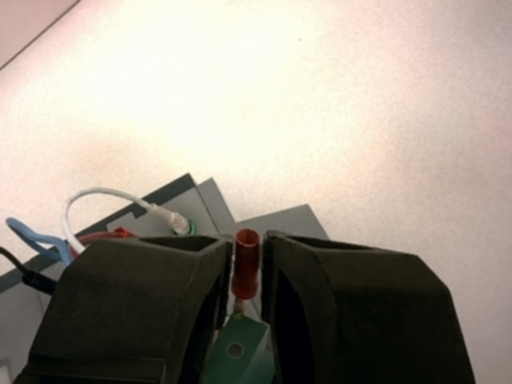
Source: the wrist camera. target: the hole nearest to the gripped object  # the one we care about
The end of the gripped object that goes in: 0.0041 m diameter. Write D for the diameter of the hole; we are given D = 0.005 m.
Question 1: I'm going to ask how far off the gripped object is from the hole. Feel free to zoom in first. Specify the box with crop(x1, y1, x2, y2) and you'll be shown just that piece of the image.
crop(180, 250, 310, 380)
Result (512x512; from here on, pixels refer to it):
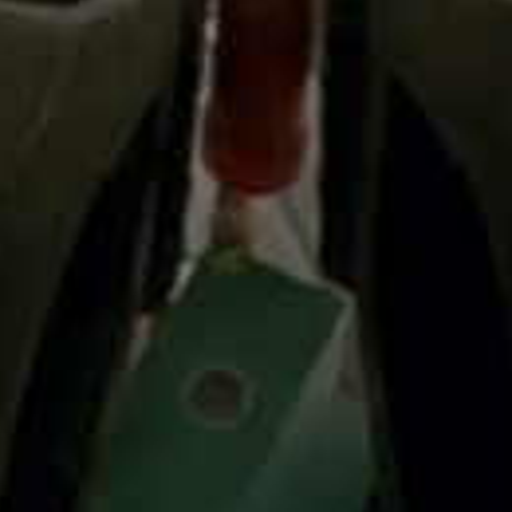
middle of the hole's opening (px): x=217, y=395
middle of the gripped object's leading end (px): x=228, y=264
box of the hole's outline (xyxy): [187, 368, 246, 423]
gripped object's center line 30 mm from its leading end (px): x=246, y=72
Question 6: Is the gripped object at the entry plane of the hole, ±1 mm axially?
no
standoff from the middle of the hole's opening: 4.5 mm
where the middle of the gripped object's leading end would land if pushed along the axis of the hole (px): x=226, y=291
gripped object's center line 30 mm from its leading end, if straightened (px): x=244, y=55
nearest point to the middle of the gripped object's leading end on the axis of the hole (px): x=219, y=369
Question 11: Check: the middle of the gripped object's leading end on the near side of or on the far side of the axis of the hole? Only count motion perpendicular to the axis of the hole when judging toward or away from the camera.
far side
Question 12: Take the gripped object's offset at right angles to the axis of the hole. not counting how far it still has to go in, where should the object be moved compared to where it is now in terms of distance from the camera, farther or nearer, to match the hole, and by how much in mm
nearer, 9.9 mm
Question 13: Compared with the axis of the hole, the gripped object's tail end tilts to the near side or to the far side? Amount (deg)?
near side, 3°
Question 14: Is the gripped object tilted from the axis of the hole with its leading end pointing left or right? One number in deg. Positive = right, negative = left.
0
